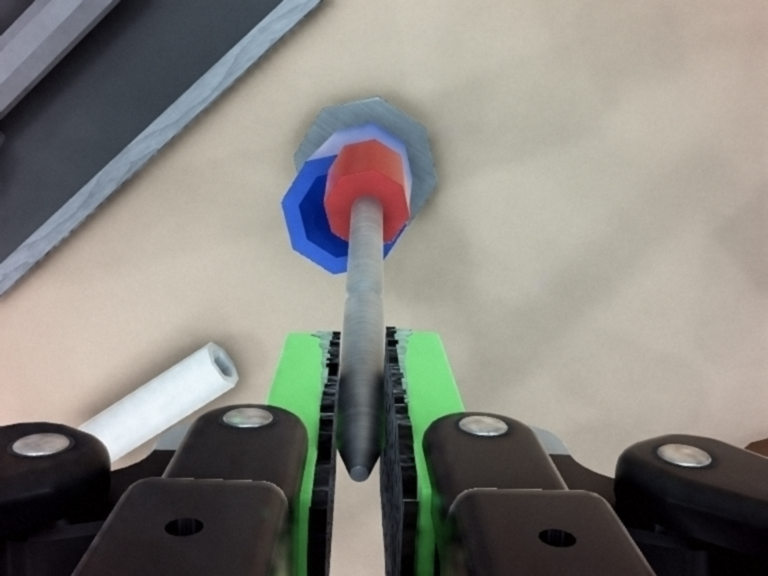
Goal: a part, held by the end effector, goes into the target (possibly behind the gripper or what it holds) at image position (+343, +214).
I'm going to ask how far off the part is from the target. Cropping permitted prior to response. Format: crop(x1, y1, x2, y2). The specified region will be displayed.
crop(210, 30, 540, 360)
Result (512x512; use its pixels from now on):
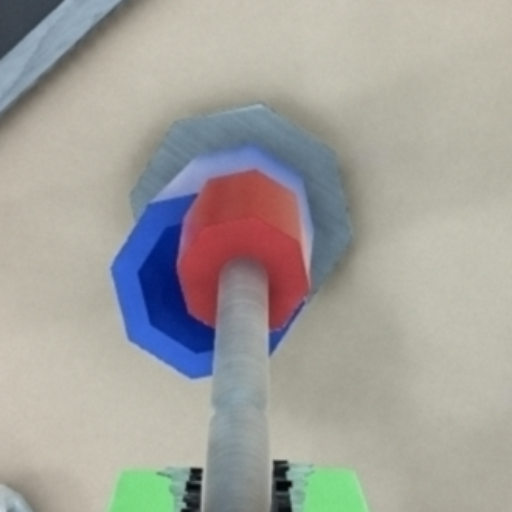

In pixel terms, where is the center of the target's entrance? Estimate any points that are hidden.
[207, 285]

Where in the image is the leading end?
[245, 227]

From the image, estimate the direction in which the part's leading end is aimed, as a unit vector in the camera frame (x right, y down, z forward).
[-0.01, -0.47, 0.88]

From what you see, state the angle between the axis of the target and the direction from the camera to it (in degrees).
12

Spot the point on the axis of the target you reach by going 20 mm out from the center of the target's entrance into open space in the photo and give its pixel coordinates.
[195, 311]

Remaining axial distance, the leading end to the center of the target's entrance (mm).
Unclear when looking along the axis: roughly 0 to 17 mm. A side view would help.

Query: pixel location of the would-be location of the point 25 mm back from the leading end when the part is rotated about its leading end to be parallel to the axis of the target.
[233, 254]

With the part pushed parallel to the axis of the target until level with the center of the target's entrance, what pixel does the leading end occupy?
[247, 222]

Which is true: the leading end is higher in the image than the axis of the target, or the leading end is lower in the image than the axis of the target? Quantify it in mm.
10.4 mm higher

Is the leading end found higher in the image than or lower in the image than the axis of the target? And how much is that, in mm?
10.4 mm higher

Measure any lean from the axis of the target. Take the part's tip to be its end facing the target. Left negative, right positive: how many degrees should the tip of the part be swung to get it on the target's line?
3°

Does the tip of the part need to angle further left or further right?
Further right

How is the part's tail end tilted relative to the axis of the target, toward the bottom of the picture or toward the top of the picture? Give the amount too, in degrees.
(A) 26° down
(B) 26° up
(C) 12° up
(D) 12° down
D
